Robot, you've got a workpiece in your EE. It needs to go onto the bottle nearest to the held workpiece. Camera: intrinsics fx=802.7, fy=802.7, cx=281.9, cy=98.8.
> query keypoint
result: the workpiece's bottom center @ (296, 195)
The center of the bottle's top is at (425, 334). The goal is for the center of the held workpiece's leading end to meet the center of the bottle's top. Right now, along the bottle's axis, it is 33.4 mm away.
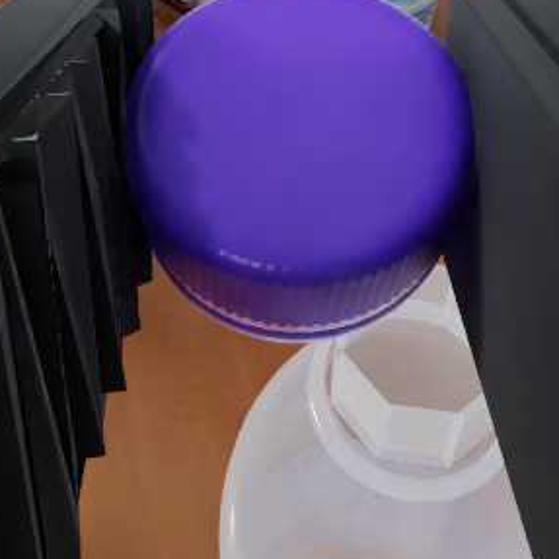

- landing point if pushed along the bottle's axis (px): (292, 366)
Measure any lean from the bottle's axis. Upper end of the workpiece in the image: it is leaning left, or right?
right
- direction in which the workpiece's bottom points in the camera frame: [0.00, 0.55, 0.84]
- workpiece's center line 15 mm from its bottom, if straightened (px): (299, 82)
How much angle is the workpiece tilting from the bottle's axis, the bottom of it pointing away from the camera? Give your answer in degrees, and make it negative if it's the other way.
14
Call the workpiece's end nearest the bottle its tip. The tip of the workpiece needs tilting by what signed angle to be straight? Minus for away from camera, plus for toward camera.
+14°
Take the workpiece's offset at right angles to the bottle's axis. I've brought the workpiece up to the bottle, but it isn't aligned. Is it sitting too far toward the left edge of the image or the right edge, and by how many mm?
The left edge, 16 mm
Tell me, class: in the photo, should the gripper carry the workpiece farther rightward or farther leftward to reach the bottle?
It should carry it farther rightward.
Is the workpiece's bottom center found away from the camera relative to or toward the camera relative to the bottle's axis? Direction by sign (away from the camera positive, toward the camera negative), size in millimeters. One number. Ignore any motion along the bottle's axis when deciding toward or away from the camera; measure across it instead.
-8
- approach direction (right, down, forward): [0.00, 0.74, 0.68]
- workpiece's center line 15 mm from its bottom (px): (299, 115)
